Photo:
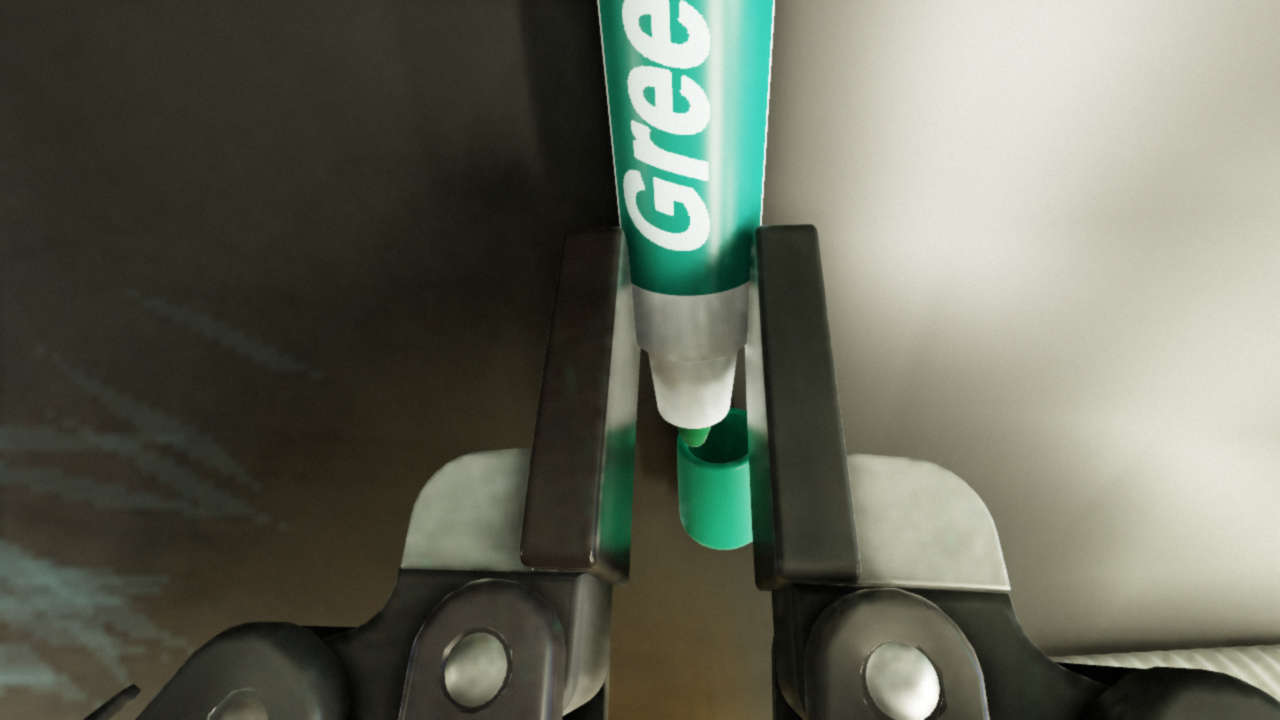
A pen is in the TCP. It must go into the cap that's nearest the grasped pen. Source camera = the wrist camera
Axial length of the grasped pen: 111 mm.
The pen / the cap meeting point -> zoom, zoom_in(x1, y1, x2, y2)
zoom_in(410, 110, 940, 640)
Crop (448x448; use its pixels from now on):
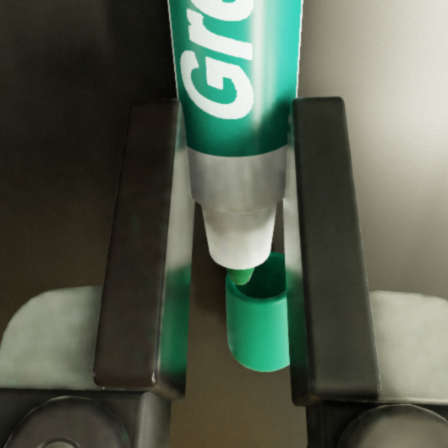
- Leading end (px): [240, 280]
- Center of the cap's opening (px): [262, 275]
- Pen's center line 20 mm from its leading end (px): [238, 190]
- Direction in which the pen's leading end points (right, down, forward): [0.07, 0.84, 0.55]
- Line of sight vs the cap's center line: 44°
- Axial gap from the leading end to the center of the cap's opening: 8 mm
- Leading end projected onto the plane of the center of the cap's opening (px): [245, 308]

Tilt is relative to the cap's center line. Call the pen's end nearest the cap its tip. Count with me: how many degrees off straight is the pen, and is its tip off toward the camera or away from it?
4 degrees, toward the camera.

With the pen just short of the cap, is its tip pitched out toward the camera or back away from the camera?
Out toward the camera

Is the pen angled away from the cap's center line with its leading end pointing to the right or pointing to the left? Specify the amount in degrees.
6° left

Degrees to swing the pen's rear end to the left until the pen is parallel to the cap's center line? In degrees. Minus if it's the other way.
+6

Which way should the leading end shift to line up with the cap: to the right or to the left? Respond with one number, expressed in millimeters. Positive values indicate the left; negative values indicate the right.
-5

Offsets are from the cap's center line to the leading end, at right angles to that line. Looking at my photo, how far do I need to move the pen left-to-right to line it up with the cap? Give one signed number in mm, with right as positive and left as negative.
+5 mm

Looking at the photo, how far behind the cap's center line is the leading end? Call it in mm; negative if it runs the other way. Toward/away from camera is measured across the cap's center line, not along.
-8

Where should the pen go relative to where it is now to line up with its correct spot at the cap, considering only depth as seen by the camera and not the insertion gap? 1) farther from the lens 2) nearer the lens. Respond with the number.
1
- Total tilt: 7°
